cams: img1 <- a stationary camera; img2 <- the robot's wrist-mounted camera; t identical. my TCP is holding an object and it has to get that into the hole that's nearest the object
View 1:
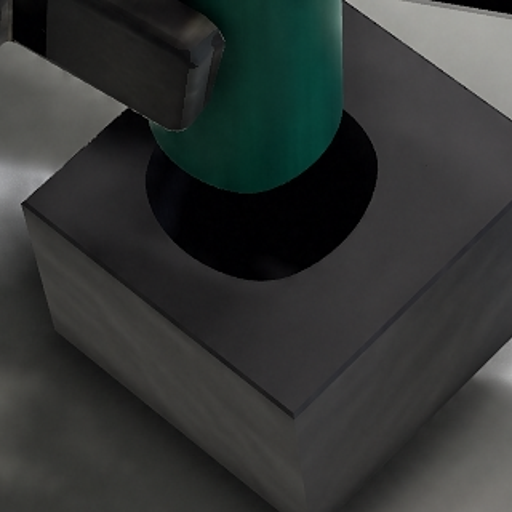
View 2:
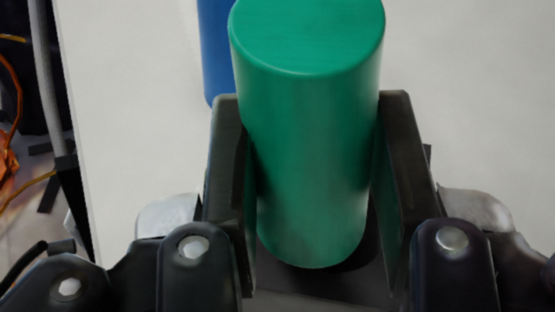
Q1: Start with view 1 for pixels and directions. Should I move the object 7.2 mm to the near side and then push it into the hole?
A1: Not yet. Tilt the object's upper end 3 degrees left and 3 degrees to the near side, pivoting on its bottom. Then make that move, and push it straight in.
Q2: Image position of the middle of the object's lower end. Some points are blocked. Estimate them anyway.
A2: [245, 116]
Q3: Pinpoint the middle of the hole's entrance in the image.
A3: [261, 180]
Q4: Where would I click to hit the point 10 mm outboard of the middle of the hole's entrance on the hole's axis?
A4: [256, 141]
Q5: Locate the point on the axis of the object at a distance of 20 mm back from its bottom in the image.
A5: [240, 27]
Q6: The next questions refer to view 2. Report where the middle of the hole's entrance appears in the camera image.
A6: [328, 215]
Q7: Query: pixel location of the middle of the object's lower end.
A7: [311, 219]
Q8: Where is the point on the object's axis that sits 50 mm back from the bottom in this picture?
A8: [308, 71]
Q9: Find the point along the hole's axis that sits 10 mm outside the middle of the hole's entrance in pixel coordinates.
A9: [331, 192]
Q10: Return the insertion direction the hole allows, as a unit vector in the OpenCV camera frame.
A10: [-0.03, 0.62, 0.78]
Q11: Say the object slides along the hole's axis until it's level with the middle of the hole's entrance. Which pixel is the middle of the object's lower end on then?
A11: [309, 232]
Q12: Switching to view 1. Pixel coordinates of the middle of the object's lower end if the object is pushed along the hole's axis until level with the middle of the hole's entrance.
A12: [249, 139]
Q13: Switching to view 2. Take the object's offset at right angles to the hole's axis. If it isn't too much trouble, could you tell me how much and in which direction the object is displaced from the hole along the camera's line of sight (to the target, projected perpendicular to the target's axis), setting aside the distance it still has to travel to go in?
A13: 6.1 mm toward the camera
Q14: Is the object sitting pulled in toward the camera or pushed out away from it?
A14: Pulled in toward the camera, 6.1 mm.
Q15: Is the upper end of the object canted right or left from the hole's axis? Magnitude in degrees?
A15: left, 5 degrees
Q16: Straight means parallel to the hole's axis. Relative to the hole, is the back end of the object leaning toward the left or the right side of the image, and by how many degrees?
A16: Toward the left side, 5 degrees
